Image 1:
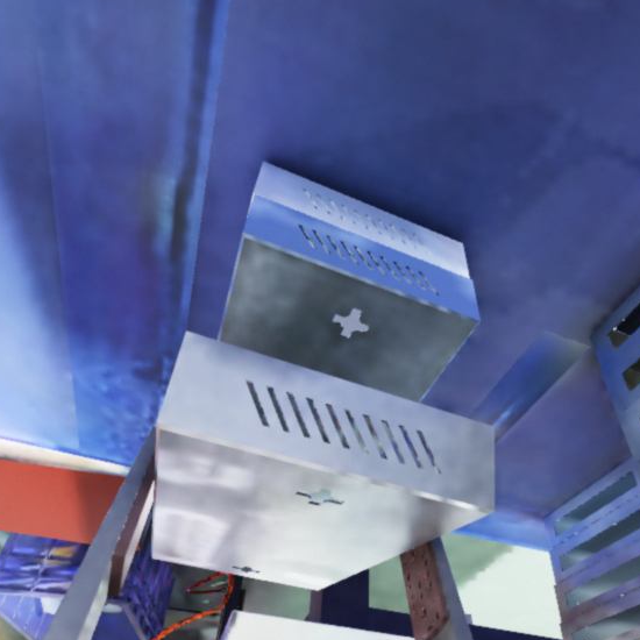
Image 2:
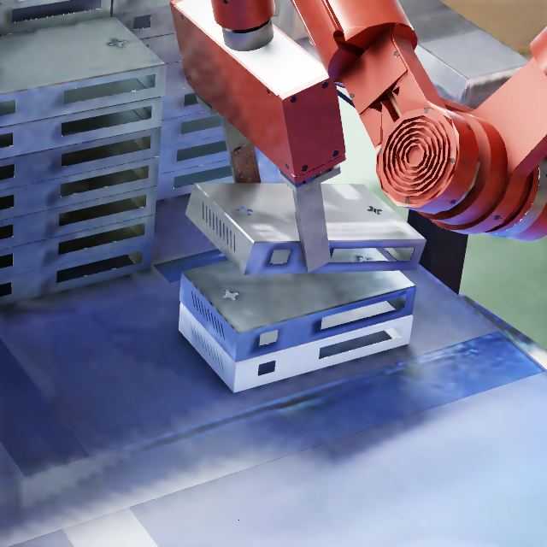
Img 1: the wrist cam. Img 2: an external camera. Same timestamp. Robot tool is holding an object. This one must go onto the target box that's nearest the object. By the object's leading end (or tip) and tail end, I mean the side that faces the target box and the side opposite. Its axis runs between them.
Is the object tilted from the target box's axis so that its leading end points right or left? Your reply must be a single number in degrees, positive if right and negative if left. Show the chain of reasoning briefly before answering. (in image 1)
Leading end at (283, 478)
20 mm back along its center line: (274, 523)
If it were straight, that would be at (277, 519)
The difference has a component of 2.4 px left
At about 2.51 px/mm, that's 2.4 / 2.51 = 1.0 mm
Its tail end leans asin(1.0 / 20) = 3° that way, so its leading end points right
Answer: 3
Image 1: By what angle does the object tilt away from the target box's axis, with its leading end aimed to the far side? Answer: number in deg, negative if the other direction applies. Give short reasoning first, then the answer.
If it were straight, the object would be seen about 56° from end-on
It's seen about 68° from end-on
Its tail end leans 68 - 56 = 12° to the far side, so its leading end points to the near side
Answer: -12
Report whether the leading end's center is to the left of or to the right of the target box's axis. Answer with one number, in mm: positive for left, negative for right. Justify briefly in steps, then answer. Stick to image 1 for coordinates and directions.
Leading end at (283, 478), target box at (300, 421)
Gap along the axis ≈ 38.3 mm
Pushed straight on, it lands at (292, 411)
Its miss has a component of 9.1 px left
Scale that way ≈ 2.13 px/mm
Offset = 9.1 / 2.13 = 4.3 mm
Answer: 4.3
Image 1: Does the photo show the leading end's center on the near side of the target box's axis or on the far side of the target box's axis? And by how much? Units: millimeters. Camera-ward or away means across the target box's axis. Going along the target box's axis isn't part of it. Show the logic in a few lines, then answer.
Image 1: leading end at (283, 478), target box at (300, 421)
Image 2: leading end at (301, 242), target box at (299, 278)
Let g be the gap along the axis, d the offset away from image 1's camera, and s the offset to the right in image 1
s ≈ -4.3 mm
In image 1 it looks 24.7 mm out along the axis: 0.75 g + 0.66 d + 0.01 s = 24.7
In image 2 it looks -1.2 mm across the axis (right is positive): 0.69 d - 0.72 s = -1.2
Solving: g = 38.5 mm, d = -6.2 mm
Answer: 6.2 mm to the near side
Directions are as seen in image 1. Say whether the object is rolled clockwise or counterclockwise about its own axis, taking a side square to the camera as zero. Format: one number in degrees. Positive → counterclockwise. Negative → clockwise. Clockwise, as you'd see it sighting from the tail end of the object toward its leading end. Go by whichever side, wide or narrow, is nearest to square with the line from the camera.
-10
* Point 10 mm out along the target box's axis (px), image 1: (298, 437)
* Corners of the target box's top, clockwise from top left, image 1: (241, 232), (482, 322), (332, 521), (181, 486)
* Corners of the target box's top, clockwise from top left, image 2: (180, 270), (355, 228), (417, 285), (237, 333)
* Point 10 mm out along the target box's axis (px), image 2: (300, 267)
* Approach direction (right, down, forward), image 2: [-0.08, 0.83, 0.55]
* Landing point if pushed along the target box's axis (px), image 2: (297, 283)
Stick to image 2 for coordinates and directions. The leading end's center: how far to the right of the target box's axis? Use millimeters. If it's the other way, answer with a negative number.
-1.2
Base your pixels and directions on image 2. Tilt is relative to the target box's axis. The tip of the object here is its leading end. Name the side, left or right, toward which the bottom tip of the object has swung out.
left
